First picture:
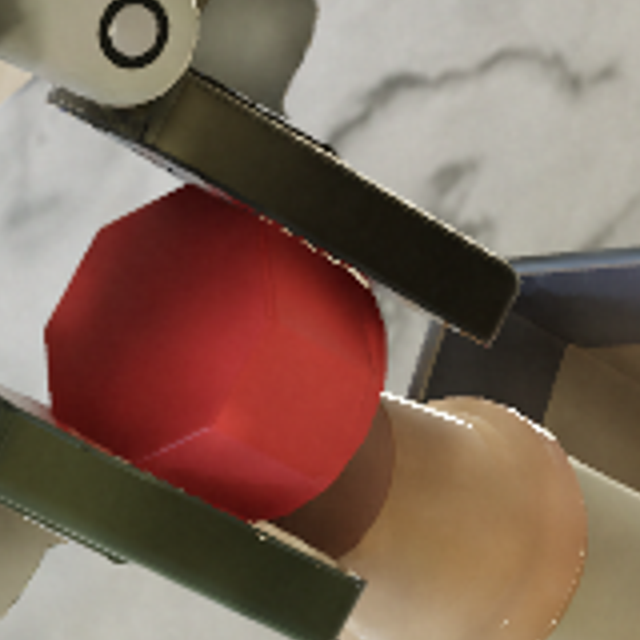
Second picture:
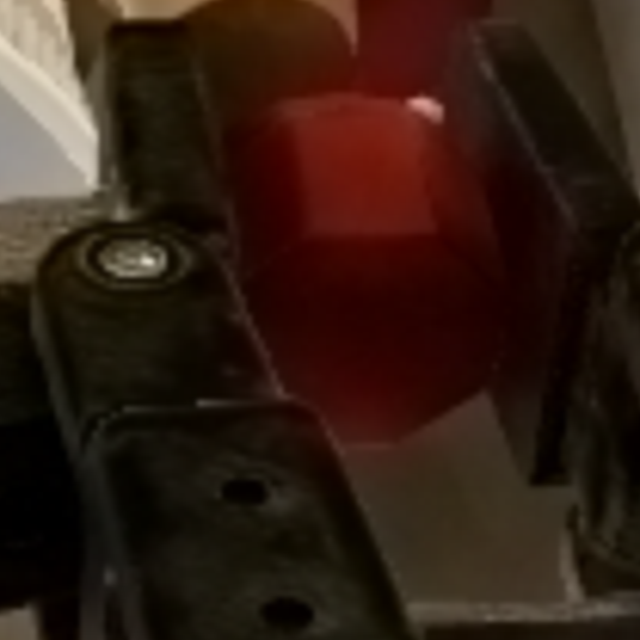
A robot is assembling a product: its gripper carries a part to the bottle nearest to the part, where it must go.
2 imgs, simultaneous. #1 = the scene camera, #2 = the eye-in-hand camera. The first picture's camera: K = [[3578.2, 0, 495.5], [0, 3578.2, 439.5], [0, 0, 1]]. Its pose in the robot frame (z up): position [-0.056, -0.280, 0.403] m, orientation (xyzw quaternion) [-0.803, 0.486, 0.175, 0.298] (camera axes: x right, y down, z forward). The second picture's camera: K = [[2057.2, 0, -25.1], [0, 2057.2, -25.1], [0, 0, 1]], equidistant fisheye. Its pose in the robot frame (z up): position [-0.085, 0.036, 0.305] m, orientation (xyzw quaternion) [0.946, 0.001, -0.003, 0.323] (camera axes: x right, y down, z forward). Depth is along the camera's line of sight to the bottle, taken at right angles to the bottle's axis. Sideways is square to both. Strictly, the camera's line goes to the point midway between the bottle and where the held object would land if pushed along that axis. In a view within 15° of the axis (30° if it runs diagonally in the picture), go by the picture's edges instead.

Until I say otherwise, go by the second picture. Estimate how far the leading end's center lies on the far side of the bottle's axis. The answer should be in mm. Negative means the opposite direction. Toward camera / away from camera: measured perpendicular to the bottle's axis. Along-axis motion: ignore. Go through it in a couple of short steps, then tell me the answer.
The second picture: leading end at (326, 209), bottle at (250, 75)
The first picture: leading end at (272, 387), bottle at (311, 475)
Let g be the gap along the axis, d the offset away from the second picture's camera, and s the offset to the right in the second picture
s ≈ 4.3 mm
In the second picture it looks 11.3 mm out along the axis: 0.66 g + 0.75 d - 0.01 s = 11.3
In the first picture it looks 6.1 mm out along the axis: 0.68 g - 0.72 d + 0.13 s = 6.1
Solving: g = 12.5 mm, d = 4.1 mm
Final answer: +4.1

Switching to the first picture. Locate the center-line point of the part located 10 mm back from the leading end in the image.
(194, 346)

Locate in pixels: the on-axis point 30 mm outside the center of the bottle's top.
(80, 361)

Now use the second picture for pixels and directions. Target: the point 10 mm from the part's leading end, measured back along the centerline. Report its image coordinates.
(343, 300)

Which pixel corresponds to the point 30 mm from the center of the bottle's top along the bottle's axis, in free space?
(289, 350)

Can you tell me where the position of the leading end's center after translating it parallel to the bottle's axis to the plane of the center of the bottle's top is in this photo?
(308, 104)

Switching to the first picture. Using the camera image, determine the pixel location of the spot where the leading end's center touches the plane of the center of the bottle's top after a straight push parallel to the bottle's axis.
(363, 435)
